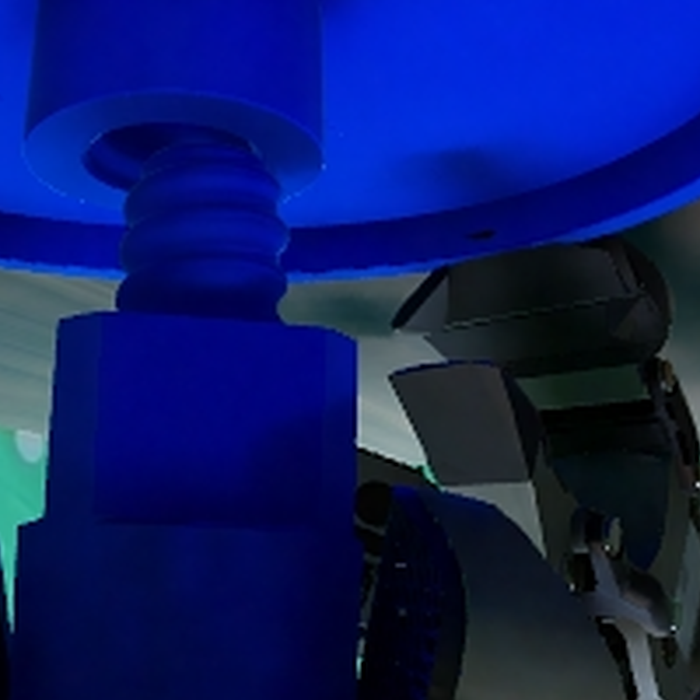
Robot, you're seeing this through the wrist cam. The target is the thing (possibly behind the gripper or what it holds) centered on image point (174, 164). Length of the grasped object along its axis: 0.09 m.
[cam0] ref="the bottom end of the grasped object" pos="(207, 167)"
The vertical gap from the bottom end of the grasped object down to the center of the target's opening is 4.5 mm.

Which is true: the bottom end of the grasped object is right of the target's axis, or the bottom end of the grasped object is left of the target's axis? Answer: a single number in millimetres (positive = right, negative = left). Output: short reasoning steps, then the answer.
Leading end at (207, 167), target at (174, 164)
Gap along the axis ≈ 4.5 mm
Pushed straight in, it lands at (208, 137)
Its miss has a component of 32.3 px right
Scale that way ≈ 7.15 px/mm
Offset = 32.3 / 7.15 = 4.5 mm
Answer: 4.5
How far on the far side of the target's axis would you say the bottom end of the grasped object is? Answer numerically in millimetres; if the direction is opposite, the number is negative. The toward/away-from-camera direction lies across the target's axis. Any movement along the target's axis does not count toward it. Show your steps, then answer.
Leading end at (207, 167), target at (174, 164)
Gap along the axis ≈ 4.5 mm
Pushed straight in, it lands at (208, 137)
Its miss has a component of 27.6 px towards the camera
Scale that way ≈ 3.0 px/mm
Offset = 27.6 / 3.0 = 9.2 mm
Answer: -9.2
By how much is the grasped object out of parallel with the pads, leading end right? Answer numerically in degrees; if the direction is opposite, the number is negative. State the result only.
1
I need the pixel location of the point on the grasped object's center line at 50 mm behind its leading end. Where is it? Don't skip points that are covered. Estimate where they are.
(189, 540)
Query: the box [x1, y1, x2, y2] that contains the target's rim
[85, 124, 263, 197]
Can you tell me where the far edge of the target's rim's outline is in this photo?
(174, 198)
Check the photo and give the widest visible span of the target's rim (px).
178 px
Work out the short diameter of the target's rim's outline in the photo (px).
73 px
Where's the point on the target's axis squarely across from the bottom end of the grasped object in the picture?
(173, 192)
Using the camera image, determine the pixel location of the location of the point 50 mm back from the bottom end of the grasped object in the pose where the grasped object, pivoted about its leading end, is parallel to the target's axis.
(195, 541)
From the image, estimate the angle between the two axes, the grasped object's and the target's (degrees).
1 degree
